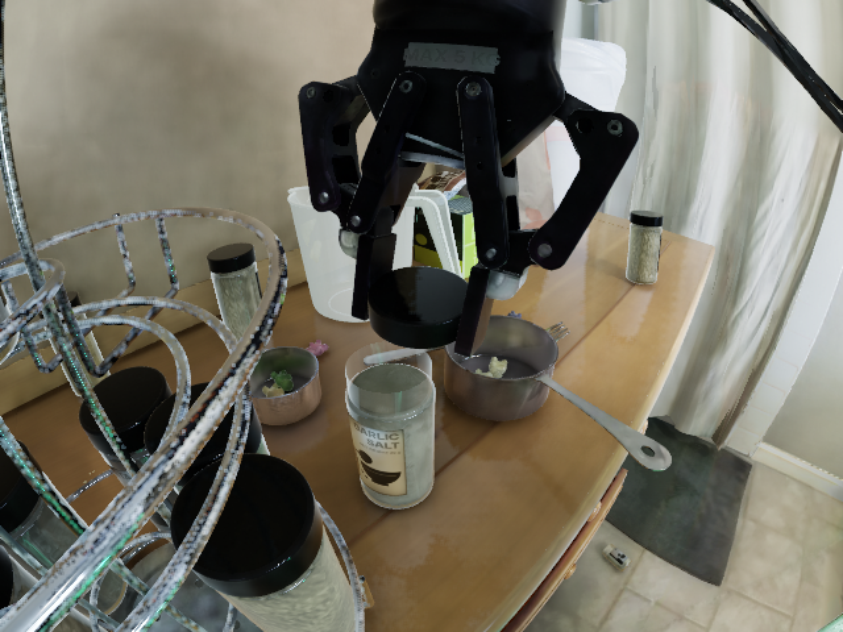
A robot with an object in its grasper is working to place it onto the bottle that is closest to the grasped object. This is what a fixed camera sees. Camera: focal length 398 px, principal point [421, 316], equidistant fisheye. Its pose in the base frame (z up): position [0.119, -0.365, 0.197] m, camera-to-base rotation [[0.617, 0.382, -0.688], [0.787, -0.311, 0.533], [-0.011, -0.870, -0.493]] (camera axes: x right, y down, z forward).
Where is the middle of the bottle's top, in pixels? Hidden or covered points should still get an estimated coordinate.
[390, 386]
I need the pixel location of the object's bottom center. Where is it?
[420, 315]
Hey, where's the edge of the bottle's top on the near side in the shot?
[389, 413]
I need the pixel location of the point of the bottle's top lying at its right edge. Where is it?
[429, 384]
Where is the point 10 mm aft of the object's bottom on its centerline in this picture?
[420, 296]
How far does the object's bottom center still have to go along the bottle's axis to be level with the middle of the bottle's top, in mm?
36 mm
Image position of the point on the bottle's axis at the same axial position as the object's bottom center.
[385, 321]
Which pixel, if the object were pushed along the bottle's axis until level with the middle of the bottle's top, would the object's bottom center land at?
[421, 379]
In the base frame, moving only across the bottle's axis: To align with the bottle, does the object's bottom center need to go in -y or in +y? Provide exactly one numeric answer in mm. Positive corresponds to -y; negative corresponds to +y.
15
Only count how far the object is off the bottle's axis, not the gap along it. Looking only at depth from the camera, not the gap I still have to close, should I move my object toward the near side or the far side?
Toward the near side.
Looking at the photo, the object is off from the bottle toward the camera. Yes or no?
No
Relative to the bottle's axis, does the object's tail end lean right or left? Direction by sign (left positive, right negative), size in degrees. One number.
-1
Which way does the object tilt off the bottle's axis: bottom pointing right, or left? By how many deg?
1° left
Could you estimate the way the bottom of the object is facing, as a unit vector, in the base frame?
[-0.12, 0.06, -0.99]
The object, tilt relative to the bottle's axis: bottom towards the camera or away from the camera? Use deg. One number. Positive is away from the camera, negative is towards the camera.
8
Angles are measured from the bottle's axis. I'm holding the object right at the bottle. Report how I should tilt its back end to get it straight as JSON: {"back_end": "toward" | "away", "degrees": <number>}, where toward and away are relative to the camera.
{"back_end": "away", "degrees": 8}
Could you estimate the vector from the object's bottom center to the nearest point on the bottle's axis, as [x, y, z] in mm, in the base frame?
[-5.1, -15.0, 0.0]
